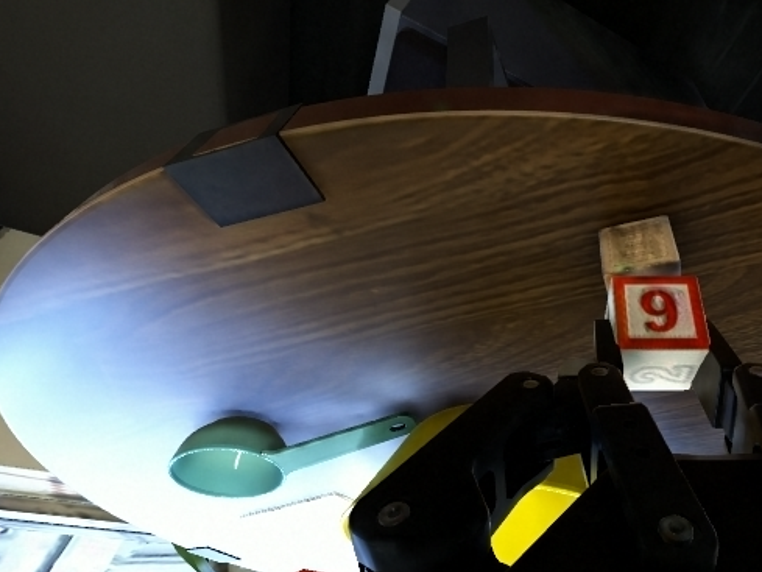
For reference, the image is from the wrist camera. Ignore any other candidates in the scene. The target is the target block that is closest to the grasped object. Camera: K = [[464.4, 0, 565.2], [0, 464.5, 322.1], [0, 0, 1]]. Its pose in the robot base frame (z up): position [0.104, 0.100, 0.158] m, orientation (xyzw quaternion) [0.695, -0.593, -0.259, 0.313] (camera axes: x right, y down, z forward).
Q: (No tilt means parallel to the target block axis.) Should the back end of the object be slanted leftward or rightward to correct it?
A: It should be slanted rightward.
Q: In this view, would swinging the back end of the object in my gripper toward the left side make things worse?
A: Yes
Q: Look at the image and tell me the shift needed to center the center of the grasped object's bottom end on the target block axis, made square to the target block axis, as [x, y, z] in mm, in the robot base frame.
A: [-3.9, -1.5, 0.0]
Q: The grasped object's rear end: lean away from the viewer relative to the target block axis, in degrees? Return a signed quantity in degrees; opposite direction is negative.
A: 9
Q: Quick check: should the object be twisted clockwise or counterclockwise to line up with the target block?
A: counterclockwise
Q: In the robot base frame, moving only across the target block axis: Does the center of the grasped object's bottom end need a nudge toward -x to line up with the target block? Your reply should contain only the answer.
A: Yes
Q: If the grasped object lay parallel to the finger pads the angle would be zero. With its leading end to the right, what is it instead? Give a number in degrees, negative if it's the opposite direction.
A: 0
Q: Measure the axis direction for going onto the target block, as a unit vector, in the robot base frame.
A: [0.00, 0.00, -1.00]
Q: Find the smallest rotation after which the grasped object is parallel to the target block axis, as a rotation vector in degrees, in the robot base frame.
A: [-1, 9, 0]
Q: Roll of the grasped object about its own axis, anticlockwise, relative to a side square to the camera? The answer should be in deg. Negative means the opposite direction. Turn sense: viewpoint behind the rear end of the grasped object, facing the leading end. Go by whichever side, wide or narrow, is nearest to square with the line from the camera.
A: -13
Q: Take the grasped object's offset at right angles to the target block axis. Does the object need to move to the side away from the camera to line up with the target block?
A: Yes
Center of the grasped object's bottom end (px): (647, 300)
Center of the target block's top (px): (645, 294)
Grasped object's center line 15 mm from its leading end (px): (651, 335)
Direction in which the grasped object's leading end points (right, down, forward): [0.00, -0.84, 0.54]
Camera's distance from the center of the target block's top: 18.2 cm
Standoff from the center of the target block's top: 7 mm
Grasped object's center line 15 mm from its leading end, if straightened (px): (652, 330)
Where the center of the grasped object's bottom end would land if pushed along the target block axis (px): (644, 287)
